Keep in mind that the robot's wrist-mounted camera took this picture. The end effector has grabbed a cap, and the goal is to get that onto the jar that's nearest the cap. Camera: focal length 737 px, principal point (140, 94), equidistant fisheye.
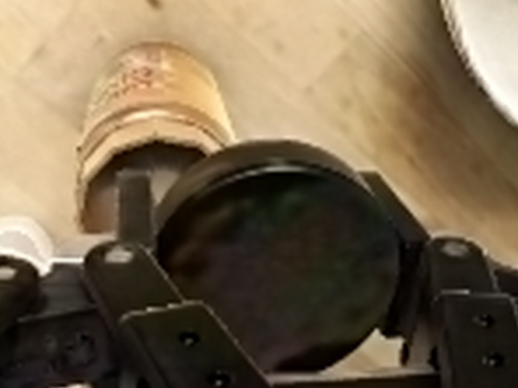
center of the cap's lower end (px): (266, 248)
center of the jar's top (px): (161, 214)
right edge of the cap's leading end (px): (381, 222)
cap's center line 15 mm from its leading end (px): (278, 287)
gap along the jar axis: 34.1 mm
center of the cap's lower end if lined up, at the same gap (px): (167, 287)
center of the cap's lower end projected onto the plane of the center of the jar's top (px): (243, 181)
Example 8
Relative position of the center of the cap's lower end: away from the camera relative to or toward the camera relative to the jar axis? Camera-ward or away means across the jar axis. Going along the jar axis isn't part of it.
toward
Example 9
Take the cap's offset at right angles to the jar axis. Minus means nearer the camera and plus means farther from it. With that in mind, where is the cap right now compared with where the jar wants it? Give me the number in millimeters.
-4.2 mm
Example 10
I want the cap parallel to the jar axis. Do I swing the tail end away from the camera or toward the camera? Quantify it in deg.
0°
